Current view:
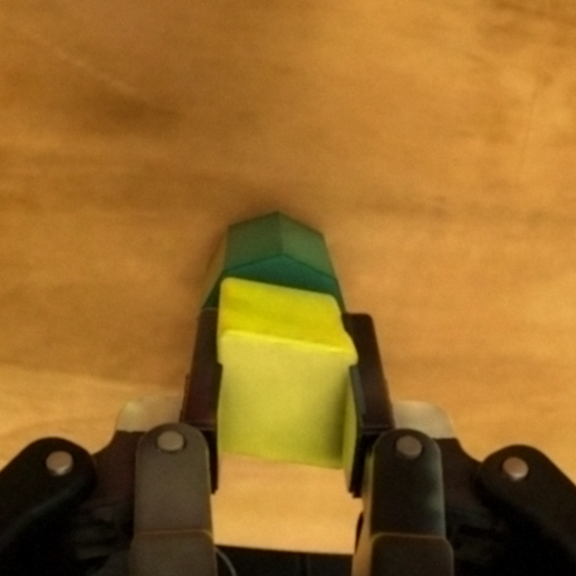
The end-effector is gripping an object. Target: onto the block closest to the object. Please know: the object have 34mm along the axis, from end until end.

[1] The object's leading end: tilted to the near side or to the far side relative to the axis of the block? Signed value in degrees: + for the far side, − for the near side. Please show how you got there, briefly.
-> If it were straight, the object would be seen about 27° from end-on
It's seen about 24° from end-on
Its rear end leans 27 - 24 = 3° to the near side, so its leading end points to the far side
So: 3

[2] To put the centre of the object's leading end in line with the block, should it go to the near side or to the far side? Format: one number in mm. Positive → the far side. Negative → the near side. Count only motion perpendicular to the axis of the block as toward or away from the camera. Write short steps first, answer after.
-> Leading end at [277, 339], block at [274, 327]
Gap along the axis ≈ 3.4 mm
Pushed straight on, it lands at [277, 333]
Its miss has a component of 6.7 px to the far side
Scale that way ≈ 3.5 px/mm
Offset = 6.7 / 3.5 = 1.9 mm
So: -1.9

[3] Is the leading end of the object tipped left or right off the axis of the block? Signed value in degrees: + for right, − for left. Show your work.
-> Leading end at [277, 339]
30 mm back along its center line: [284, 396]
If it were straight, that would be at [282, 405]
The difference has a component of 3.0 px right
At about 4.77 px/mm, that's 3.0 / 4.77 = 0.6 mm
Its rear end leans asin(0.6 / 30) = 1° that way, so its leading end points left
So: -1

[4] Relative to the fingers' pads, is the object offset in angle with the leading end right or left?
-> Left

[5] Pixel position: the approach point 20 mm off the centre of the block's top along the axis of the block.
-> [277, 366]

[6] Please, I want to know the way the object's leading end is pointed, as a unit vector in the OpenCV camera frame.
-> [0.03, -0.27, 0.96]

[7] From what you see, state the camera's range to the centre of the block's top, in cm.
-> 16.8 cm

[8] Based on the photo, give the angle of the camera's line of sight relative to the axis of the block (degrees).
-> 26°
